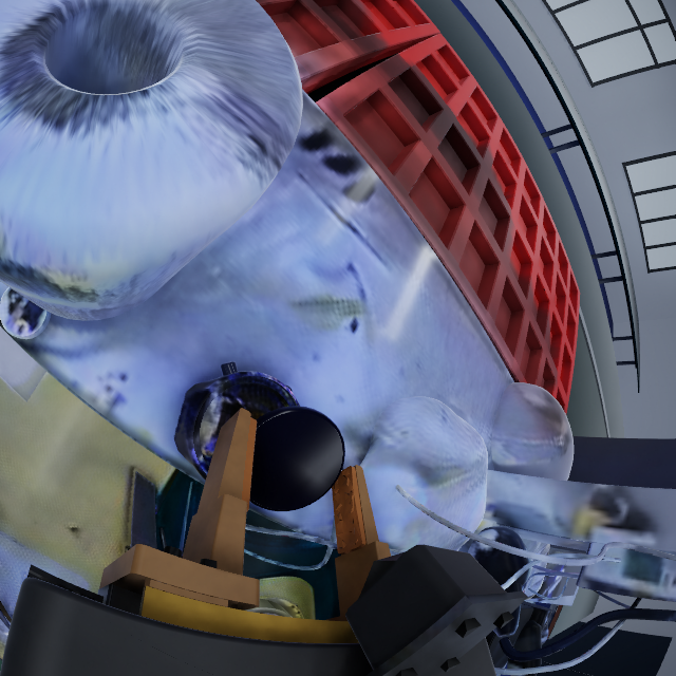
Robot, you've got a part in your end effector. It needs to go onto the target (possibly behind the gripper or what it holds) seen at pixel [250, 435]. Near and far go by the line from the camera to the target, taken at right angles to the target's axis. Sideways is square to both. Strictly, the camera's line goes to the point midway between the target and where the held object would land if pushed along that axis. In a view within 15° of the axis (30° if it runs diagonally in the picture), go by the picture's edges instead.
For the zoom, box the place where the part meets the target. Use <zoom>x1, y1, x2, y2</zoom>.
<zoom>80, 290, 370, 580</zoom>
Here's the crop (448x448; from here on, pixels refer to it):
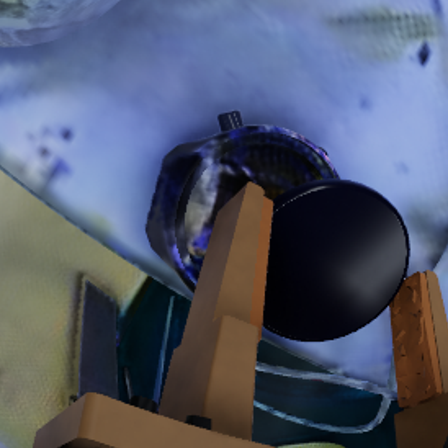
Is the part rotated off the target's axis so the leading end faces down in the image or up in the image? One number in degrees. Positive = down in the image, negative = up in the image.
-16.6
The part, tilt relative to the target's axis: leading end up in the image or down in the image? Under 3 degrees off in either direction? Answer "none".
Up
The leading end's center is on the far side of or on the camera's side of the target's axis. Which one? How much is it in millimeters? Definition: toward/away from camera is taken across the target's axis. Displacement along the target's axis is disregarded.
16 mm to the far side
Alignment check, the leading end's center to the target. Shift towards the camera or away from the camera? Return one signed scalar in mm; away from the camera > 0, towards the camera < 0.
-16
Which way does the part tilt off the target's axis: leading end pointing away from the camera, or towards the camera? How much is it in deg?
4.3 degrees away
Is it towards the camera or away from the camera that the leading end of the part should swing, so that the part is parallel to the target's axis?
Towards
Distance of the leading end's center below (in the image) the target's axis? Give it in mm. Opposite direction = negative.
3
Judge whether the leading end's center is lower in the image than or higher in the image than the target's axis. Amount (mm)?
3 mm lower
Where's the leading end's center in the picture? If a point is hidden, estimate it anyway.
(325, 263)
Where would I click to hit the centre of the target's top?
(263, 224)
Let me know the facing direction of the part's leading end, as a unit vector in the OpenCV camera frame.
[-0.44, -0.14, 0.89]
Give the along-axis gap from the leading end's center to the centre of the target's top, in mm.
8
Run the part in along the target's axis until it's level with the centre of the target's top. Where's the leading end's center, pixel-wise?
(309, 256)
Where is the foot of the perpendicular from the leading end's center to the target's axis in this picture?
(277, 230)
